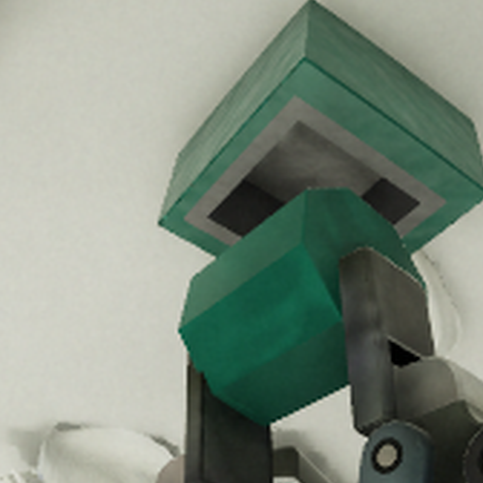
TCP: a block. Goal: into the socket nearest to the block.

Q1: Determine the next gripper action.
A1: Turn the block 6.3° anticlockwise, as seen from its tail end. Then push it straight in.
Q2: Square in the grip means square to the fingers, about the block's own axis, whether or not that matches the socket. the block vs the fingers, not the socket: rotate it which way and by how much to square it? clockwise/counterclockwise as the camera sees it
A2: clockwise, 5.4°
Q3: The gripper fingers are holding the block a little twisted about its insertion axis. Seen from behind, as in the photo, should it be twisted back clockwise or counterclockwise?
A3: Clockwise
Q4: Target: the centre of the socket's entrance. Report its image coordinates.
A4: x=311, y=210
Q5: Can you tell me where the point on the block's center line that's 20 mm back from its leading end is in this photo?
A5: x=305, y=310
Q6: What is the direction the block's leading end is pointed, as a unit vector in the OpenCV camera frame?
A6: [0.09, -0.69, 0.72]
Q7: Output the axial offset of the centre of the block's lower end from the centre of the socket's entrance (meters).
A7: 0.015
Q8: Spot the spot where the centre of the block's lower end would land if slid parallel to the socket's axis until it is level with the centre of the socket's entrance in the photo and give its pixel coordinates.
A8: x=313, y=209
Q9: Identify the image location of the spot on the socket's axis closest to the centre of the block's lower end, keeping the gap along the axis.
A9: x=309, y=249
